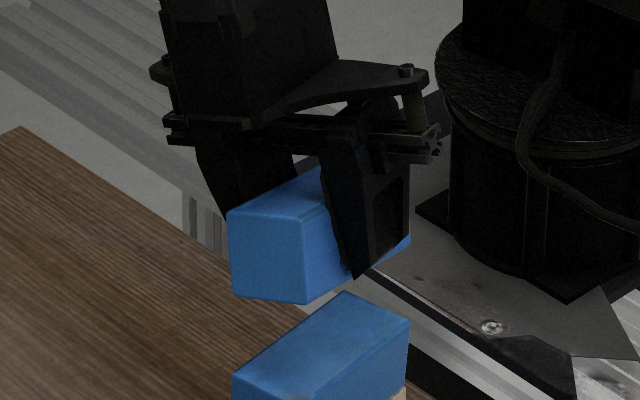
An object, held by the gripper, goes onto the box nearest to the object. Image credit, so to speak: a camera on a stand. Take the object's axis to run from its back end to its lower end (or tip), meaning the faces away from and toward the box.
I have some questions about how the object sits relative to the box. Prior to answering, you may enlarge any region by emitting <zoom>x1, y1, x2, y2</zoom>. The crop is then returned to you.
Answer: <zoom>180, 80, 500, 400</zoom>
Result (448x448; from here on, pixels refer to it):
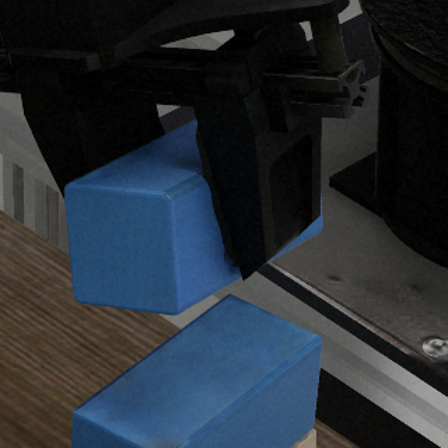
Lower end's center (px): (201, 268)
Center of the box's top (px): (199, 372)
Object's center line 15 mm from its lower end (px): (194, 206)
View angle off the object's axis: 71°
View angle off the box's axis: 51°
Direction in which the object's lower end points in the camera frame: [0.11, 0.95, 0.29]
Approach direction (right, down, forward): [-0.02, 0.81, 0.58]

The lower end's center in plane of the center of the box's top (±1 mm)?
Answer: No
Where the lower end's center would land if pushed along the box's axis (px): (198, 372)
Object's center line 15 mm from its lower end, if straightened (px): (202, 216)

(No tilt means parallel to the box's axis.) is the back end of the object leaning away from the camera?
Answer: yes

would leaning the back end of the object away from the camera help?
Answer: no

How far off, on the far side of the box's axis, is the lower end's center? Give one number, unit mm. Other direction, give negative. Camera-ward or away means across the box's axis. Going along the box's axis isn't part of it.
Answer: -0.2

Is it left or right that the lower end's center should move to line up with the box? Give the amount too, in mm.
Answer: Right, 0.3 mm

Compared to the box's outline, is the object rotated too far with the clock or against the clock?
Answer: against

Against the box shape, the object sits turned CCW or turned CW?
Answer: CCW
